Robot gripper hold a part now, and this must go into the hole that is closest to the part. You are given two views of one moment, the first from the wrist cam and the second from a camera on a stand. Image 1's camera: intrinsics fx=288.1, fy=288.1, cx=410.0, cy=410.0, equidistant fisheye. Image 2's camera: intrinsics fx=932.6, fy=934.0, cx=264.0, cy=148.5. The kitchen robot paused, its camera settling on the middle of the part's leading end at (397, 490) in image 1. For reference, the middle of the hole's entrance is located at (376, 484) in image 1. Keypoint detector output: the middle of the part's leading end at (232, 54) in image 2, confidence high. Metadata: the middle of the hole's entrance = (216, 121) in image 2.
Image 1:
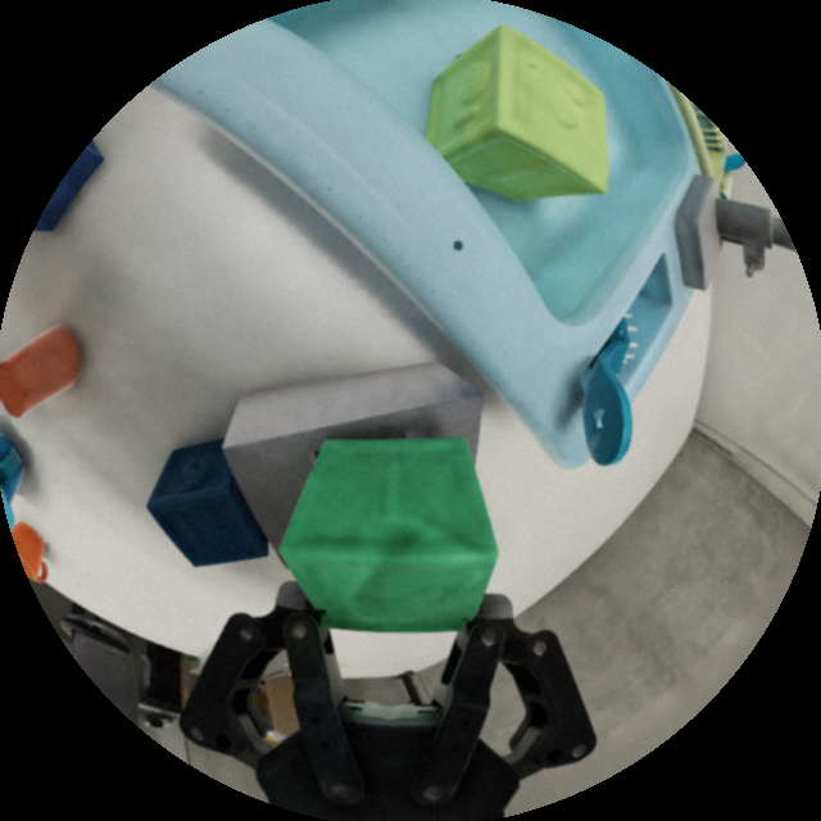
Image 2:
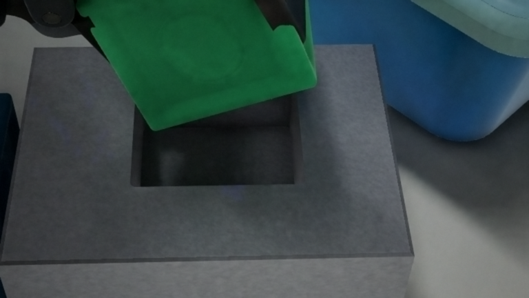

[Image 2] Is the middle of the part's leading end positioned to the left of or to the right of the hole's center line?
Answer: Right

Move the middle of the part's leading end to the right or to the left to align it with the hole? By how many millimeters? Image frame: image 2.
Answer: Left, 5 mm

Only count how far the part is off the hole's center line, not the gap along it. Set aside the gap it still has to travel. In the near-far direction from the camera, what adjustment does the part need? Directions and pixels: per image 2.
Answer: Move it nearer the camera.

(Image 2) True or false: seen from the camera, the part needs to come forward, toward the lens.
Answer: True

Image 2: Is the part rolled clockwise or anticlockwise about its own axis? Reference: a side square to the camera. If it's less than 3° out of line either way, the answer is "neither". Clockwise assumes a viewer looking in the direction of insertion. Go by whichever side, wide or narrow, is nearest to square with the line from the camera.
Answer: Clockwise

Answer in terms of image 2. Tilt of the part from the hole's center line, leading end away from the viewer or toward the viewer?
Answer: Toward

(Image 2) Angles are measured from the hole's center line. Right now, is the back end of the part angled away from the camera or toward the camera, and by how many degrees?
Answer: Away from the camera, 2.1 degrees

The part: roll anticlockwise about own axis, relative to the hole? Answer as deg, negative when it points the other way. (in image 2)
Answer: -0.4
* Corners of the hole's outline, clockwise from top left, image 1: (309, 453), (427, 426), (427, 505), (333, 531)
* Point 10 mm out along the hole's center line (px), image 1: (381, 498)
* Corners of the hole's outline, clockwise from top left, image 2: (137, 66), (294, 64), (305, 183), (129, 187)
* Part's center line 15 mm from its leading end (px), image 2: (216, 20)
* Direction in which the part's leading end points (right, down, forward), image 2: [0.33, 0.64, 0.69]
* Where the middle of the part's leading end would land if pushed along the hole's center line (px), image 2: (232, 96)
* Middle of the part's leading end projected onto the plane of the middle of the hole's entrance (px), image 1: (384, 463)

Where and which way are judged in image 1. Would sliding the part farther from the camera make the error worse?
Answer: No

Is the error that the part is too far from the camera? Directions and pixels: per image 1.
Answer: No
